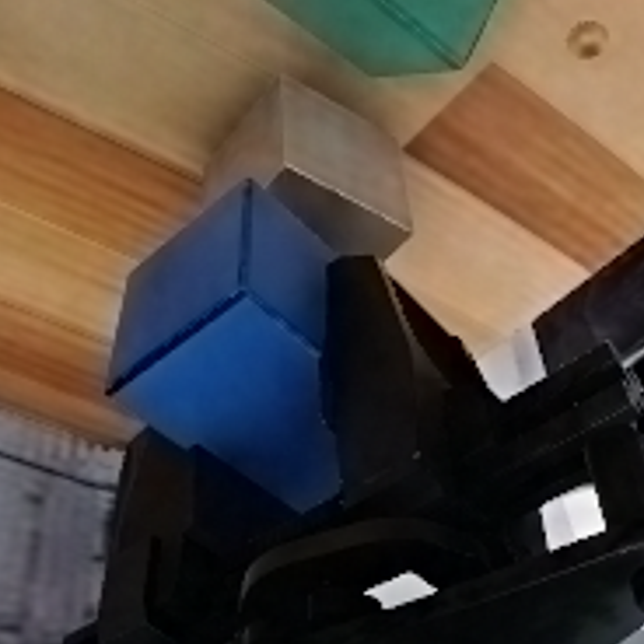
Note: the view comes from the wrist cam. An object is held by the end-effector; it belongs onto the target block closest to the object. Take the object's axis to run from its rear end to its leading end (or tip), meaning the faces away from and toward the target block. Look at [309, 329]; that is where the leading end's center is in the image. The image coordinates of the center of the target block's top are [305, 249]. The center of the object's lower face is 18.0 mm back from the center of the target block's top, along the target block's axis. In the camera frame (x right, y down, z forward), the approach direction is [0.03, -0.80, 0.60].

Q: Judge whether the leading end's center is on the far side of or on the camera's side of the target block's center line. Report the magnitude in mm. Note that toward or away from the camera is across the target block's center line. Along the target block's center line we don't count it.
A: far side, 1.6 mm
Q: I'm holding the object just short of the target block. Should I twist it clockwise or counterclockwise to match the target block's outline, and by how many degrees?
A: Counterclockwise, 13 degrees.
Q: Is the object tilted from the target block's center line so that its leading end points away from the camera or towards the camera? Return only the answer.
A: away
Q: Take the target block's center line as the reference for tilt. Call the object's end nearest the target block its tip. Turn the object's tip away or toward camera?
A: toward
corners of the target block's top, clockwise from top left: [283, 162], [418, 234], [322, 322], [194, 265]
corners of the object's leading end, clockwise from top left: [124, 273], [248, 171], [473, 380], [354, 449]
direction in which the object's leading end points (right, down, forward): [0.04, -0.70, 0.71]
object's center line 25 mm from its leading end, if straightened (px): [314, 450]
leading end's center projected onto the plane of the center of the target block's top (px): [306, 255]
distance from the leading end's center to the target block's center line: 1.6 mm
